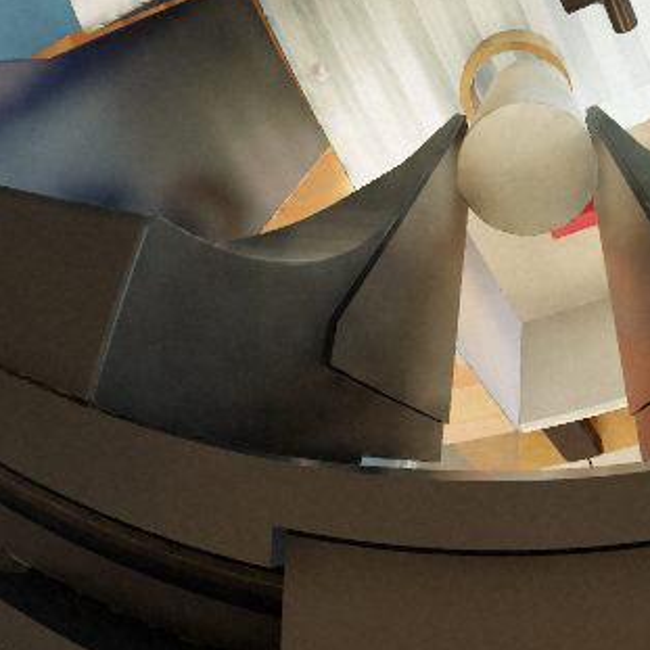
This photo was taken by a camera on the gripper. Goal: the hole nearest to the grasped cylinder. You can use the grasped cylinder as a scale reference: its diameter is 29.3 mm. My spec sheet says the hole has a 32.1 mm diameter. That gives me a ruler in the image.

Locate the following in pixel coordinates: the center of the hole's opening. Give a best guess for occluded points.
[515, 94]
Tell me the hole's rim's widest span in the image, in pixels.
91
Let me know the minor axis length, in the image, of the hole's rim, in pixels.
84
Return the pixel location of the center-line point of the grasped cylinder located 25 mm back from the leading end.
[529, 113]
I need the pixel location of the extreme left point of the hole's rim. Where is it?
[470, 93]
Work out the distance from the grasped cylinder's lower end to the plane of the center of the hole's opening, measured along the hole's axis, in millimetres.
4
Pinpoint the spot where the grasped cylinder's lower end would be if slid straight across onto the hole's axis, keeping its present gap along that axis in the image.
[515, 99]
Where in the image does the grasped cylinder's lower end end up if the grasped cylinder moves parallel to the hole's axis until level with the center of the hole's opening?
[529, 95]
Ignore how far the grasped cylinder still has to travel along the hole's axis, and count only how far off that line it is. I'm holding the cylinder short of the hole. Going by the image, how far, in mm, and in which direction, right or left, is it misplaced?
5 mm, right
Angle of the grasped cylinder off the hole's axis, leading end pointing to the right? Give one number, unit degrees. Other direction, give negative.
+0.6
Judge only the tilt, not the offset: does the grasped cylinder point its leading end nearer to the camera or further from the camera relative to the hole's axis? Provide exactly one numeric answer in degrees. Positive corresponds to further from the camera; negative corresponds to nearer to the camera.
+12.6
